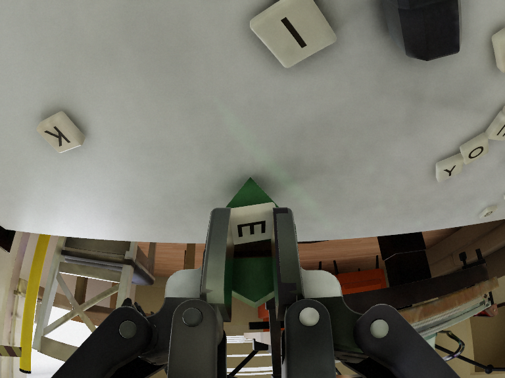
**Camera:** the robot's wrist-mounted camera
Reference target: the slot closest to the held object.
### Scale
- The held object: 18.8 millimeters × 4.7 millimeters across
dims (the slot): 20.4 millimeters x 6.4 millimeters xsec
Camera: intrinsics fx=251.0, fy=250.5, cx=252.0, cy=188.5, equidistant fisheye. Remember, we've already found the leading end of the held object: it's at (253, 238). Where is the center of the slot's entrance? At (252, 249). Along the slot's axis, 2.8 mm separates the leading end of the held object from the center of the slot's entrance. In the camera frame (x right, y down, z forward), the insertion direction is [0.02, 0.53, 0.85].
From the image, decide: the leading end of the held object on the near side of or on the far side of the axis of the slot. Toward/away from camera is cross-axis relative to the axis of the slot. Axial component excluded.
Far side
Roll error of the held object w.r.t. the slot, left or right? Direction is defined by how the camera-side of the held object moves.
Right
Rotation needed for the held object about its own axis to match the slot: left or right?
Left
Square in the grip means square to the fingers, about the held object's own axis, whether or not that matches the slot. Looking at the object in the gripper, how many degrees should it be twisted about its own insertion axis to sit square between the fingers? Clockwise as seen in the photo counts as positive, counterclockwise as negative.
11°
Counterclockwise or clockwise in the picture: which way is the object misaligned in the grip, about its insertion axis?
counterclockwise
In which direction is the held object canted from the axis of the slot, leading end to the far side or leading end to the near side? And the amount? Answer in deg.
Near side, 14°
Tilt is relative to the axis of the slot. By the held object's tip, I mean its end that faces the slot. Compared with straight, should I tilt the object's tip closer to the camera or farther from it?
Farther from the camera.
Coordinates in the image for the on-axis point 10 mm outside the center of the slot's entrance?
(252, 242)
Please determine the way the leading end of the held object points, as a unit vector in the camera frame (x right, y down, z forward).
[0.03, 0.72, 0.69]
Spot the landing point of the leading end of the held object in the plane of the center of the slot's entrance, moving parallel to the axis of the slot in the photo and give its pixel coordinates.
(253, 240)
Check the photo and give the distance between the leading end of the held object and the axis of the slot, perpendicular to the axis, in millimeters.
4.4 mm
